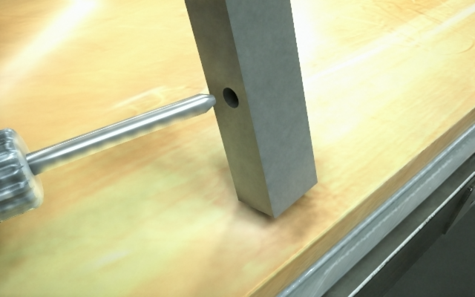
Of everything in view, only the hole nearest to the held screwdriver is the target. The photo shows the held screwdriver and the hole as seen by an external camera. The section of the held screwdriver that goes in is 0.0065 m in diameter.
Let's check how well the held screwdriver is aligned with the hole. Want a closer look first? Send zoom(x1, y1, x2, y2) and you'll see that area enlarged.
zoom(100, 0, 270, 170)
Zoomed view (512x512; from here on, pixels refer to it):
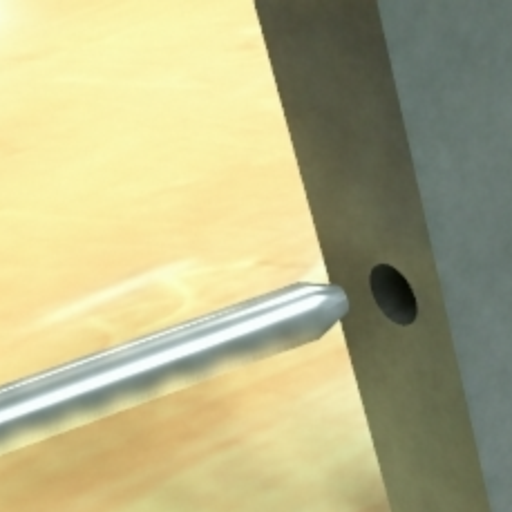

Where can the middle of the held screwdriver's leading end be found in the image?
[343, 298]

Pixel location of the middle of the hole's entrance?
[393, 295]

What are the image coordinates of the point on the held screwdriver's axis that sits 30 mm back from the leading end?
[68, 394]

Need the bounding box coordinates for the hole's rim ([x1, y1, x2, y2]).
[369, 263, 417, 325]

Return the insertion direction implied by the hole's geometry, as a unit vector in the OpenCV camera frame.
[0.71, -0.48, 0.51]

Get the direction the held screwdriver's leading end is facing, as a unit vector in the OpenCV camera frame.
[0.90, -0.35, 0.28]

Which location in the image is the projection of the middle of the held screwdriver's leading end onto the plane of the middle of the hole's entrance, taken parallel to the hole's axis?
[390, 271]

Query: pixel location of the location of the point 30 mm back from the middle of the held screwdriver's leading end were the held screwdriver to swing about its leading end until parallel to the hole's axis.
[107, 433]

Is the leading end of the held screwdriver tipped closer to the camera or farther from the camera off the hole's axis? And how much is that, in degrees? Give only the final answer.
closer, 16°

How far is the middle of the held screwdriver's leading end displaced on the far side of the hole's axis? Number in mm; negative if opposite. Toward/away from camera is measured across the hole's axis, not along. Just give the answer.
-1.9

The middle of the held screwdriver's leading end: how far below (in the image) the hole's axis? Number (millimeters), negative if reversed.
-2.3

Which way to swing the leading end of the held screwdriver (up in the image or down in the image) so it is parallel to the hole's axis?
up
